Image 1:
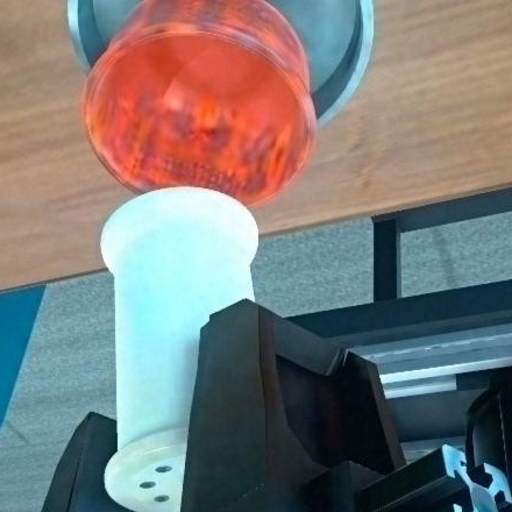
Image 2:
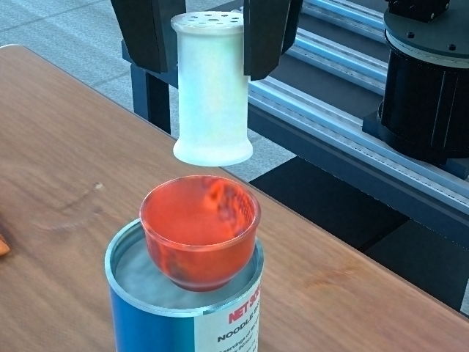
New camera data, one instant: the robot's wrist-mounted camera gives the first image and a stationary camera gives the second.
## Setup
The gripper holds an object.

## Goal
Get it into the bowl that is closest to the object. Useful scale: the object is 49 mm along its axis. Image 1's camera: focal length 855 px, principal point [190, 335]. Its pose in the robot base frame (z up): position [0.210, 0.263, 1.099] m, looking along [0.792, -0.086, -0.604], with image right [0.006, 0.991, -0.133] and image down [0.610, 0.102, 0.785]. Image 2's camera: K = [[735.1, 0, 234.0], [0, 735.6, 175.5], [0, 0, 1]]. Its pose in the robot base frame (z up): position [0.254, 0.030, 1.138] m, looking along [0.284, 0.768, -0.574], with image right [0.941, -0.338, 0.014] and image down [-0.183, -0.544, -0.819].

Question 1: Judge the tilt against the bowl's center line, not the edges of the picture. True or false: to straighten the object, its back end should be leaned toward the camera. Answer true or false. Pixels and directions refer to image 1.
true

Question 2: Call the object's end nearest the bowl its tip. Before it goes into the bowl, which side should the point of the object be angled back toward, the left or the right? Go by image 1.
It should be angled back toward the right.

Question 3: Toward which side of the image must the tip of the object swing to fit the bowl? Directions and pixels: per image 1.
Right

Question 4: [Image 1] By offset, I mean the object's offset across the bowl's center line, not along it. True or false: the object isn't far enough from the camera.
False

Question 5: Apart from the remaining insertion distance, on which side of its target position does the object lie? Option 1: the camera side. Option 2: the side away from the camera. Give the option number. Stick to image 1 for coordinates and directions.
2
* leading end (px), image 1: [179, 240]
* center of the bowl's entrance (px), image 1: [196, 131]
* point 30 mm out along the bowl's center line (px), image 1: [175, 239]
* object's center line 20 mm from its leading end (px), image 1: [186, 329]
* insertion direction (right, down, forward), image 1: [0.13, -0.79, 0.60]
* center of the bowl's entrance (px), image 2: [200, 209]
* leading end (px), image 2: [213, 152]
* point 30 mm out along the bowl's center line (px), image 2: [199, 143]
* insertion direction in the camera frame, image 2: [-0.01, 0.82, 0.57]
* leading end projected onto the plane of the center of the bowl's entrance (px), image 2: [213, 206]
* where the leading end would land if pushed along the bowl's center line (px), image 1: [196, 152]

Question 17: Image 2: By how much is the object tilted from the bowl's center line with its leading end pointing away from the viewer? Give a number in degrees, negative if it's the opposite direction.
-12

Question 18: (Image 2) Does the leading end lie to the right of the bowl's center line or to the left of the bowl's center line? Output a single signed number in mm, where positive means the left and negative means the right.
-5.1

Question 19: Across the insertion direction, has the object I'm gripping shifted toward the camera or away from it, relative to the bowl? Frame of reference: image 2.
It has shifted away from the camera.

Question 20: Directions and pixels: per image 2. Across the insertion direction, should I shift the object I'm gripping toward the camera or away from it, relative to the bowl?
I should shift it toward the camera.
